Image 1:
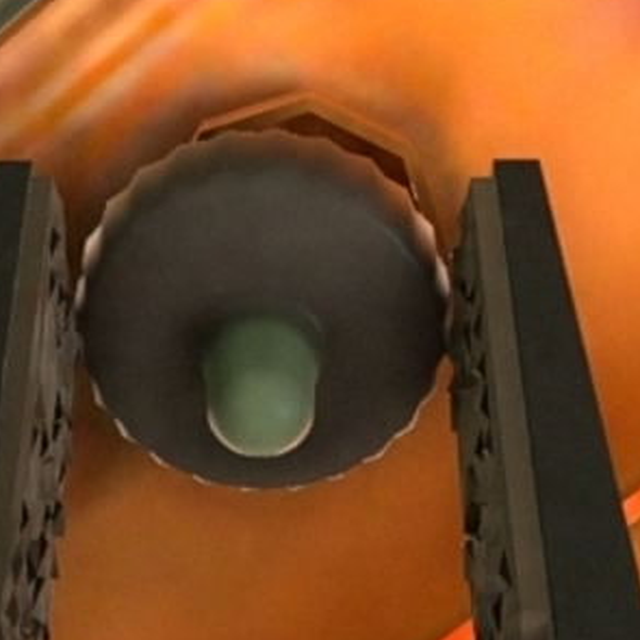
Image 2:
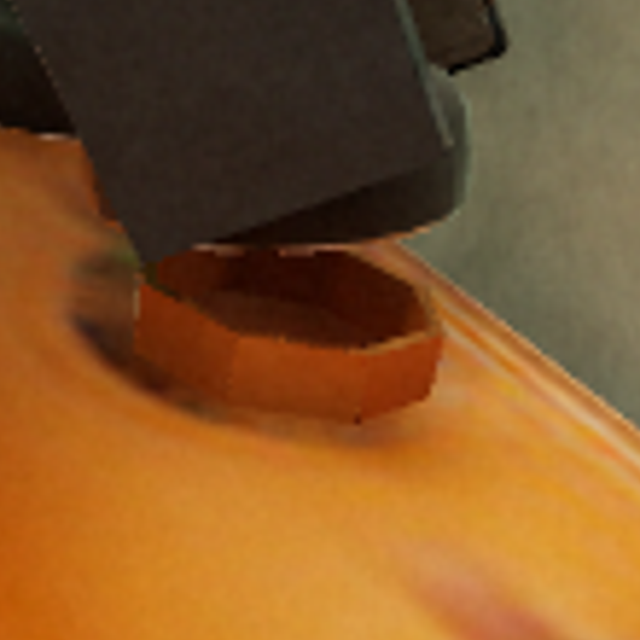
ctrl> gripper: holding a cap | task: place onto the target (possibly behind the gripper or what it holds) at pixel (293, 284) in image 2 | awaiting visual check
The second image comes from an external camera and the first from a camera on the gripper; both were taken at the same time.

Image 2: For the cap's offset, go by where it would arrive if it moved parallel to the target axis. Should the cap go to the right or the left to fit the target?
It should go to the right.
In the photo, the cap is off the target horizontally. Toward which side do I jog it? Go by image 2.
The right side
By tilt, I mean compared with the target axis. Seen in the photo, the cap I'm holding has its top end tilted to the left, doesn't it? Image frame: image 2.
Yes
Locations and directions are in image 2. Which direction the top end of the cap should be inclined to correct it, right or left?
It should be inclined to the right.
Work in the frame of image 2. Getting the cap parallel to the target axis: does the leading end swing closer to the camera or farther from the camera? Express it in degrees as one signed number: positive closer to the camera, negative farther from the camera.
-2
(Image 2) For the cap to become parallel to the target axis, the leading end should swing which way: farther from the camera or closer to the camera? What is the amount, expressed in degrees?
2° farther
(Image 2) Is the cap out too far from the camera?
Yes
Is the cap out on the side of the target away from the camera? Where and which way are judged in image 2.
Yes
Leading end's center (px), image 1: (262, 292)
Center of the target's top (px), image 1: (298, 245)
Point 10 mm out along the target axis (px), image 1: (300, 269)
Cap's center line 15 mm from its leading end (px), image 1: (261, 370)
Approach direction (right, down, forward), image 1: [0.06, -0.18, 0.98]
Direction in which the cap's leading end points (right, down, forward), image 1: [0.06, -0.40, 0.91]
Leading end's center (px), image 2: (281, 200)
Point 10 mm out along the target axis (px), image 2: (313, 178)
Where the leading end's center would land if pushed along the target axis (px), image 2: (269, 263)
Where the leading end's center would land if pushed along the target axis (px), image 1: (262, 276)
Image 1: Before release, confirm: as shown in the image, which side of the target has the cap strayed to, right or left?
Left
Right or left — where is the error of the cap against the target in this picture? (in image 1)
Left
